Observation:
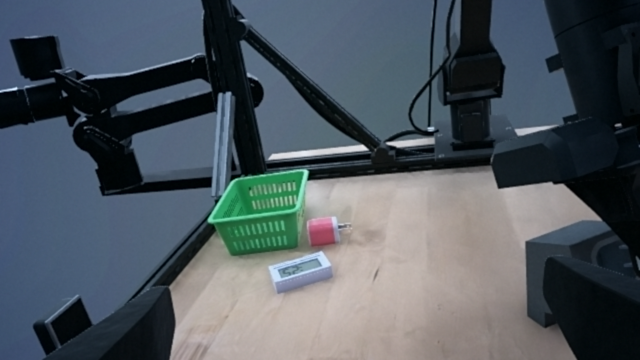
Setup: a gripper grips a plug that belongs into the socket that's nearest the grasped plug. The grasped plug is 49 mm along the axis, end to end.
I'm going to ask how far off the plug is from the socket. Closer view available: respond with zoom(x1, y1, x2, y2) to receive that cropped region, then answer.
zoom(490, 180, 640, 330)
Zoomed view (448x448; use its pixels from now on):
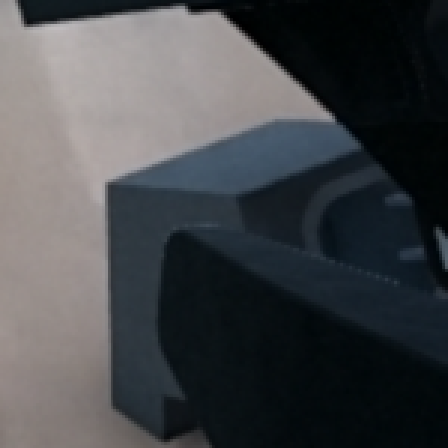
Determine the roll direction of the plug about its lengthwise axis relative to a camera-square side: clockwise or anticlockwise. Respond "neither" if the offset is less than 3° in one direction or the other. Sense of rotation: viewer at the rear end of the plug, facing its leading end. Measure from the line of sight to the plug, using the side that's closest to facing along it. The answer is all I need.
Anticlockwise
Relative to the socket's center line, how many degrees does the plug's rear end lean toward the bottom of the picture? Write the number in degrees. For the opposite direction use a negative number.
-5
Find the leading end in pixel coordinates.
(398,226)
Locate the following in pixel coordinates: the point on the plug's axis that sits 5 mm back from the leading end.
(417,226)
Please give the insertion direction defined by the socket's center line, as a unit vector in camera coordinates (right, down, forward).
[-0.27, 0.06, 0.96]
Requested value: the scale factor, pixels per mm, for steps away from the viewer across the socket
3.4
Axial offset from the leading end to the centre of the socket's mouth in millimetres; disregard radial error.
7.1 mm
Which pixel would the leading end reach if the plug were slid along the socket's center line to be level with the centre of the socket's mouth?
(372,223)
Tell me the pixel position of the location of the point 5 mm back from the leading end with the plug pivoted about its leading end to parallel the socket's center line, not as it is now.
(416,228)
